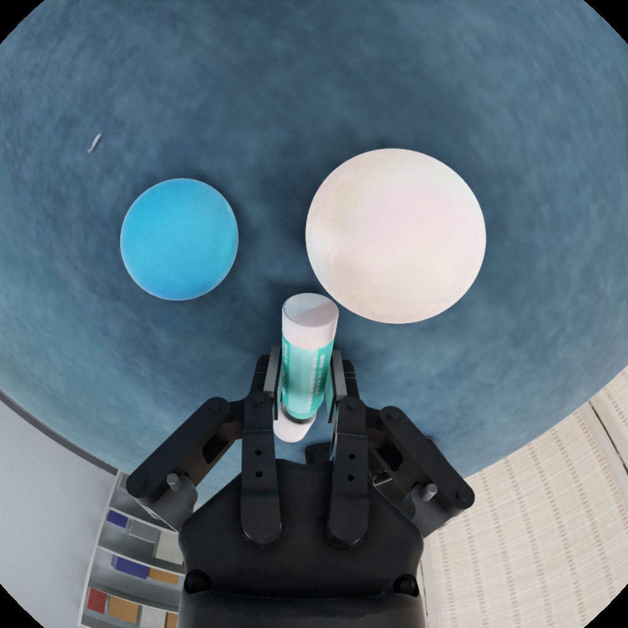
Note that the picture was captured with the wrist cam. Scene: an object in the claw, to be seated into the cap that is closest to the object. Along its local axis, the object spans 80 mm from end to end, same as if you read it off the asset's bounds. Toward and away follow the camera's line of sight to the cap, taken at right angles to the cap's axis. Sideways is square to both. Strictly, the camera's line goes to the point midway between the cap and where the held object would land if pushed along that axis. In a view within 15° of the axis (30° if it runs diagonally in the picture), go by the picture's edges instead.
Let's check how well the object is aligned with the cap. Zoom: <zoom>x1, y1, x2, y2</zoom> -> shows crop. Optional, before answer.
<zoom>220, 320, 380, 480</zoom>
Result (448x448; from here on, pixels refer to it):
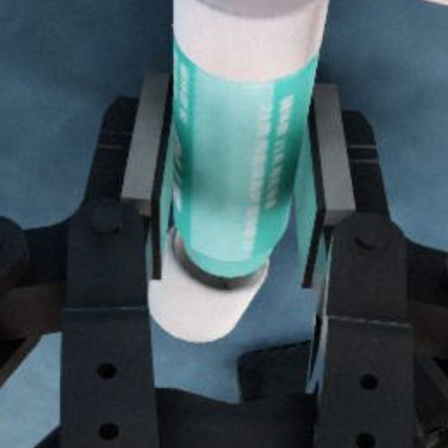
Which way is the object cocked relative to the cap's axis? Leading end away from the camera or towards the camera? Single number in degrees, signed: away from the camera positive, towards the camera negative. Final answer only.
8
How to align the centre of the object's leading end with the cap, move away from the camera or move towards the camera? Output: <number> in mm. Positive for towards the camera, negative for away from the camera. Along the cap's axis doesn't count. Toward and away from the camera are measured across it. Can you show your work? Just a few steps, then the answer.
Leading end at (228, 238), cap at (219, 251)
Gap along the axis ≈ 8.6 mm
Pushed straight in, it lands at (217, 258)
Its miss has a component of 7.2 px towards the camera
Scale that way ≈ 3.24 px/mm
Offset = 7.2 / 3.24 = 2.2 mm
Final answer: -2.2
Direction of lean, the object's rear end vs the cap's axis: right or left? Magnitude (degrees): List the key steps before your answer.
Leading end at (228, 238)
50 mm back along its center line: (241, 92)
If it were straight, that would be at (306, 90)
The difference has a component of 55.3 px left
At about 5.33 px/mm, that's 55.3 / 5.33 = 10.4 mm
Its rear end leans asin(10.4 / 50) = 12° that way, so its leading end points right
Final answer: Left, 12 deg
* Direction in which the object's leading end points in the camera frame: [-0.08, 0.78, 0.63]
